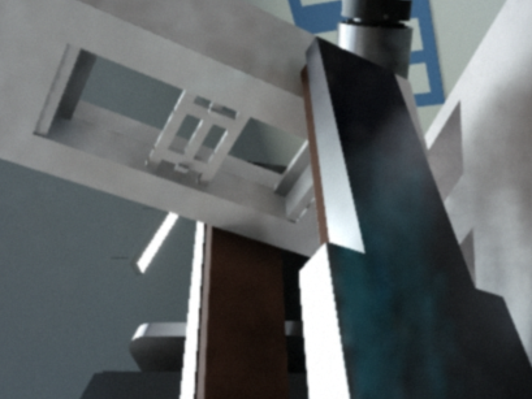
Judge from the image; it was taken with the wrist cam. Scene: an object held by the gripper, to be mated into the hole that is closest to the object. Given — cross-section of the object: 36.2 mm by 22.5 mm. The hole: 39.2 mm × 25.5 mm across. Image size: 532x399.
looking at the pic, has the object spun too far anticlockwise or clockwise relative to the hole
anticlockwise
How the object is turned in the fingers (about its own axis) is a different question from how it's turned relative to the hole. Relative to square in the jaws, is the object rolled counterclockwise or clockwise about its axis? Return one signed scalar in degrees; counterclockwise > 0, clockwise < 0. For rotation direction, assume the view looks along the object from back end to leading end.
3
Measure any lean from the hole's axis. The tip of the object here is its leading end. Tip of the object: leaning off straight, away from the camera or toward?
Away
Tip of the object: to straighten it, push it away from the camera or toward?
Toward
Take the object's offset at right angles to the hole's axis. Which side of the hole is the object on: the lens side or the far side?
the lens side
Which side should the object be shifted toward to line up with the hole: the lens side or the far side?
the far side
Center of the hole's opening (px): (421, 195)
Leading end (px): (374, 176)
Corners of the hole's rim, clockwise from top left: (460, 98), (467, 168), (383, 289), (388, 214)
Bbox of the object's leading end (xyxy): [325, 82, 438, 269]
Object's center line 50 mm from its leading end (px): (142, 84)
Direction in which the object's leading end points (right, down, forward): [0.85, 0.34, 0.40]
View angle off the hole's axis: 73°
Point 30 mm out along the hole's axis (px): (297, 148)
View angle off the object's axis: 62°
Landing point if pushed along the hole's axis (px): (432, 198)
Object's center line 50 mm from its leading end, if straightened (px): (144, 89)
